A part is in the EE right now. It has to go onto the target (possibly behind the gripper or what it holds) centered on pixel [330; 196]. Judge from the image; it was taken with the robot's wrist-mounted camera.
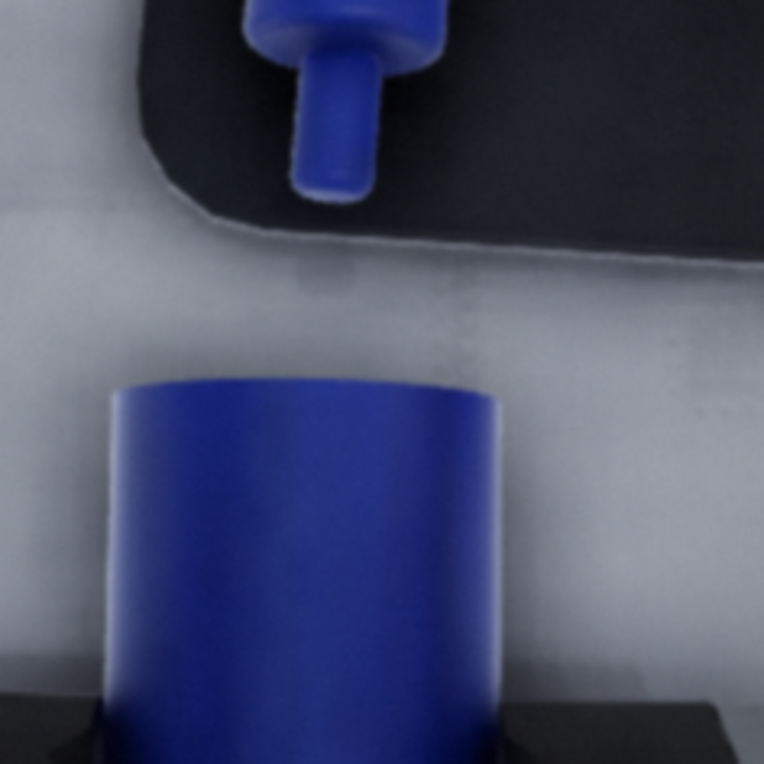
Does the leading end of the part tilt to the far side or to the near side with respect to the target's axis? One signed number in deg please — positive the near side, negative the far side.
-1
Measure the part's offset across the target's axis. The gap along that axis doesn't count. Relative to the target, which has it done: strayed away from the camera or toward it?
toward
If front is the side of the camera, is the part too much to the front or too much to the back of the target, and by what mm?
Too much to the front, 3.0 mm.
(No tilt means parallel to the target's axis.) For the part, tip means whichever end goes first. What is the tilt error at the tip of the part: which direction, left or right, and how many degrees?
Left, 3°
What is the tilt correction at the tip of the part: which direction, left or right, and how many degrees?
Right, 3°
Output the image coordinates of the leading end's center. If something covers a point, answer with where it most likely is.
(306, 401)
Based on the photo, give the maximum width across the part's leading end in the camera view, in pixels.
386
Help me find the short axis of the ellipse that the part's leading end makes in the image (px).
42
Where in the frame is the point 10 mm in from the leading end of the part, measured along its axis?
(303, 618)
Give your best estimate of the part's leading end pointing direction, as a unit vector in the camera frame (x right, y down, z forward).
[0.02, -0.94, 0.35]
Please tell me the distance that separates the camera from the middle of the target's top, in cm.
9.7 cm
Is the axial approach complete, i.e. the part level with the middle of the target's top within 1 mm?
No
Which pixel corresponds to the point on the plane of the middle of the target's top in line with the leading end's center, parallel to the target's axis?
(320, 183)
